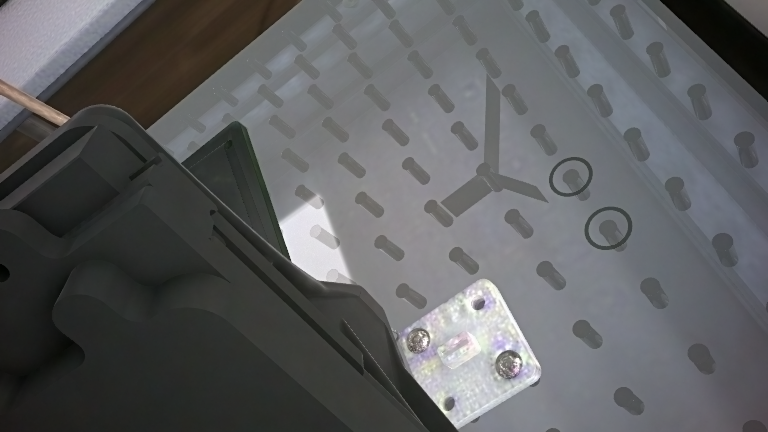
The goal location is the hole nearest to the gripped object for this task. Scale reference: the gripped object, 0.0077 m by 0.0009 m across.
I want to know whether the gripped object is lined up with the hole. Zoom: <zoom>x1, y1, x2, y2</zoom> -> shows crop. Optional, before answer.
<zoom>380, 300, 500, 420</zoom>
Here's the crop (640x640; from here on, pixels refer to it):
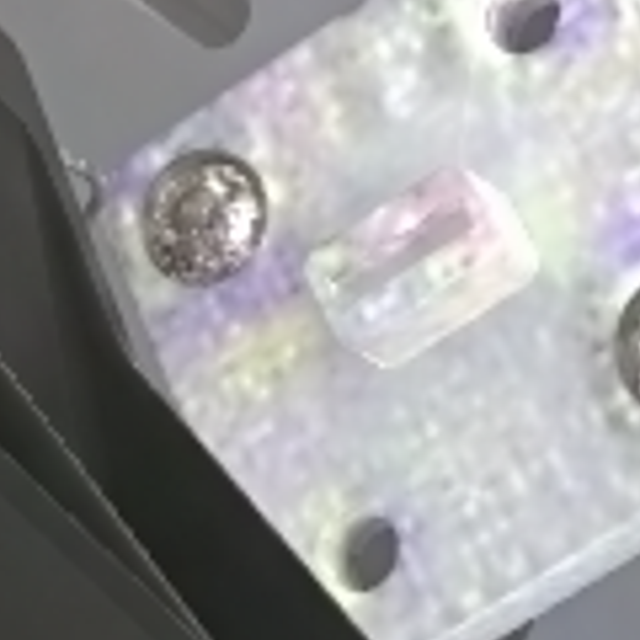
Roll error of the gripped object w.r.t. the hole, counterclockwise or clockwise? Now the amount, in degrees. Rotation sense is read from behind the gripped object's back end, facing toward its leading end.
Counterclockwise, 9 degrees
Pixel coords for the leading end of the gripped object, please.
[80, 234]
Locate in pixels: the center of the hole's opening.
[398, 253]
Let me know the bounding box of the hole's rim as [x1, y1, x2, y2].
[327, 196, 471, 309]
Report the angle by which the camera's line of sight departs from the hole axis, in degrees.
30 degrees
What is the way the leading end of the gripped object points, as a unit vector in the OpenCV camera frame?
[0.52, 0.42, 0.74]
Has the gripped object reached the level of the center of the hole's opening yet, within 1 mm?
No
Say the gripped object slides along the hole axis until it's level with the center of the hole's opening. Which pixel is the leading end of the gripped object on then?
[340, 371]
